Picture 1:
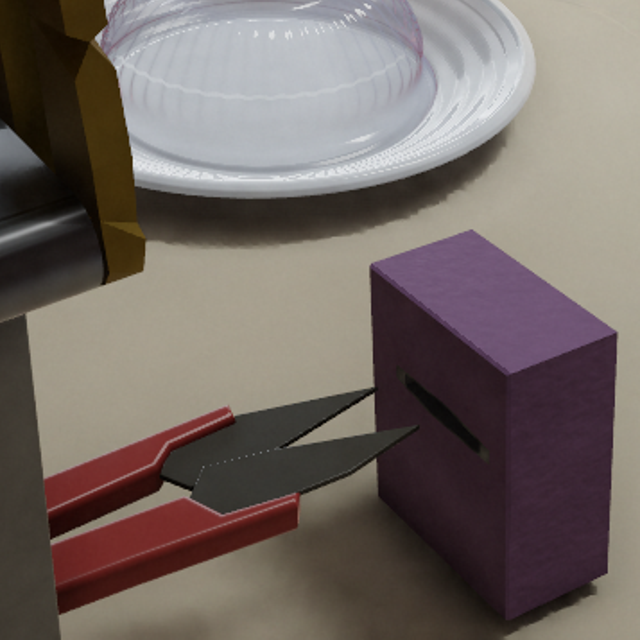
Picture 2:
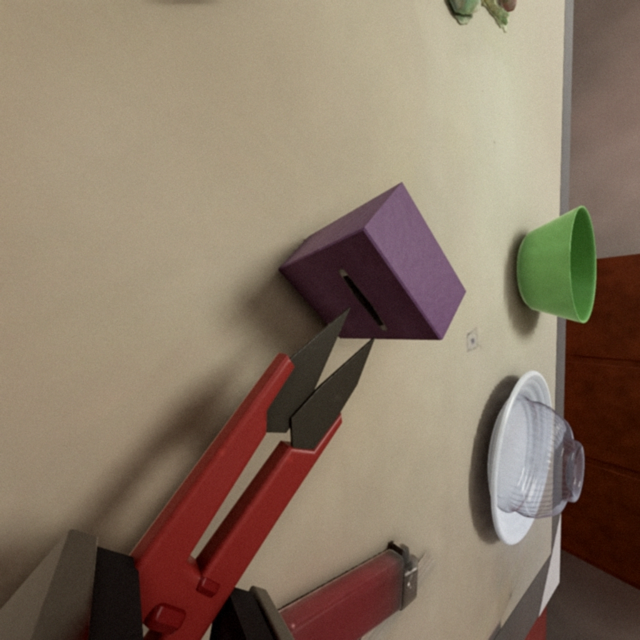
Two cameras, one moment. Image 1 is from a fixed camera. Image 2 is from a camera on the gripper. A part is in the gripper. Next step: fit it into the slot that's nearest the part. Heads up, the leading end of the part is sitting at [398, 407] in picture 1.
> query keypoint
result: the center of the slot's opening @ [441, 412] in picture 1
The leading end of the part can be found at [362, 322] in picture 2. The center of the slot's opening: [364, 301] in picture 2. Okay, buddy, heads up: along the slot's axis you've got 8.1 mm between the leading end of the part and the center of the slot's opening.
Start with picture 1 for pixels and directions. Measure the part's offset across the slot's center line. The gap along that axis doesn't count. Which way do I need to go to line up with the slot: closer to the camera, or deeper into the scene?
Deeper into the scene.
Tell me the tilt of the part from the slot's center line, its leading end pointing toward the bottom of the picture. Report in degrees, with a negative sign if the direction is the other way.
0
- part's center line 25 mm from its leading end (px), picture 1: [250, 463]
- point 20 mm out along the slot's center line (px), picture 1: [329, 456]
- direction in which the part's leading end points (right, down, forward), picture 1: [0.83, -0.27, 0.48]
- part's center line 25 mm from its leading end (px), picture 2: [310, 397]
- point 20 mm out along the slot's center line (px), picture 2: [328, 353]
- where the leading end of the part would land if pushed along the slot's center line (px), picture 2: [376, 301]
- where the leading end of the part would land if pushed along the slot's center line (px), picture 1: [443, 390]
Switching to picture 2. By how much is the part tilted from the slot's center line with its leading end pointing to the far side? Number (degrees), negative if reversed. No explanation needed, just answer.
0
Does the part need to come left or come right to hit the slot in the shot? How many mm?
Left, 2.9 mm
